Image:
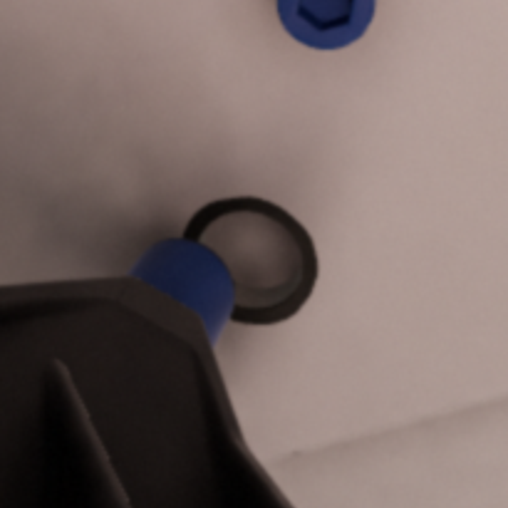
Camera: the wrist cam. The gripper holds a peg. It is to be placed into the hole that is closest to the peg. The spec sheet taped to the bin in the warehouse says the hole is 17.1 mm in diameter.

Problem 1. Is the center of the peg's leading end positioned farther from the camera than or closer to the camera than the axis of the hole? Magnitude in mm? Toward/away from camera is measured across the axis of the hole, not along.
Farther, 2.7 mm
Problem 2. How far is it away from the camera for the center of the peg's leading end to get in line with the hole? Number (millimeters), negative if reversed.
-2.7
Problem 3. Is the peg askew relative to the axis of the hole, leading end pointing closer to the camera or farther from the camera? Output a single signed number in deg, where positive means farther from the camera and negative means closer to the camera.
3
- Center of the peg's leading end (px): (183, 287)
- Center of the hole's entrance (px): (248, 261)
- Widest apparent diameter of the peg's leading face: 109 px
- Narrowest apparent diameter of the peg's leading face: 95 px
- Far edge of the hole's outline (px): (231, 306)
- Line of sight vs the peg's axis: 27°
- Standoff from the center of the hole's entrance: 11.0 mm
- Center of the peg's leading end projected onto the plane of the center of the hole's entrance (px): (197, 255)
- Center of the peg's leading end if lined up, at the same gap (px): (237, 294)
